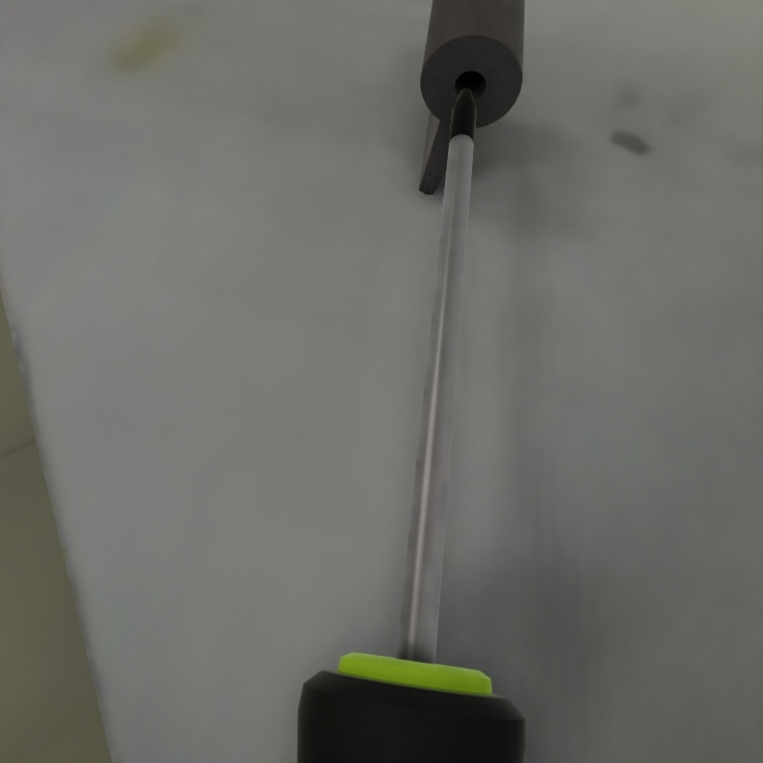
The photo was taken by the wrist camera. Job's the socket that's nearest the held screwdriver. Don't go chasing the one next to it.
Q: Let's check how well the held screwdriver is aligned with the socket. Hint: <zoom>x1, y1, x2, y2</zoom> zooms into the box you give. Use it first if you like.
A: <zoom>240, 0, 550, 310</zoom>
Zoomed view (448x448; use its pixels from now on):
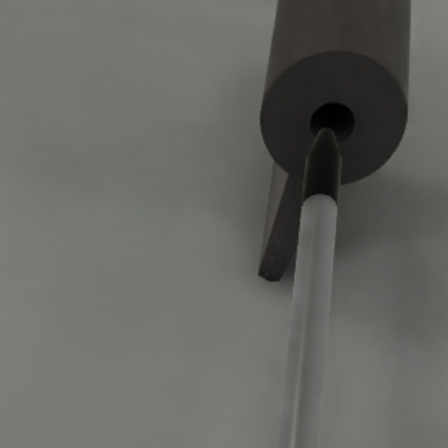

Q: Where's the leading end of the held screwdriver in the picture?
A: (326, 131)

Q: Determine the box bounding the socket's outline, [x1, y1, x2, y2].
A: [310, 102, 354, 144]

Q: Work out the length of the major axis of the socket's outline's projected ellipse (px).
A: 45 px

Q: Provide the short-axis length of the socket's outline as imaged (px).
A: 41 px

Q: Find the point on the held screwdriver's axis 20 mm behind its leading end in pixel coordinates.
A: (316, 237)

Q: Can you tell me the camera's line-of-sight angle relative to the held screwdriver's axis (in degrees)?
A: 35°

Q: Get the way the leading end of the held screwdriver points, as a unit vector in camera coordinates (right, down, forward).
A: [0.13, -0.89, 0.44]

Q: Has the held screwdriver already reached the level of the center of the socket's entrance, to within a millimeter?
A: No

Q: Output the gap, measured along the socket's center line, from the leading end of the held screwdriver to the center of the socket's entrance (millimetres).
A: 11.9 mm

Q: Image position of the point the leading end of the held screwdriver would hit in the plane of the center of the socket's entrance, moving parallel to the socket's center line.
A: (331, 75)

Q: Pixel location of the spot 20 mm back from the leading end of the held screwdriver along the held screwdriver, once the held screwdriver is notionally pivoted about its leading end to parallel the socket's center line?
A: (315, 239)

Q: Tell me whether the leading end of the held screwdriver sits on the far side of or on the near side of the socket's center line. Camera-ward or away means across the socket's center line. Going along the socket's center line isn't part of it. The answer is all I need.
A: Near side
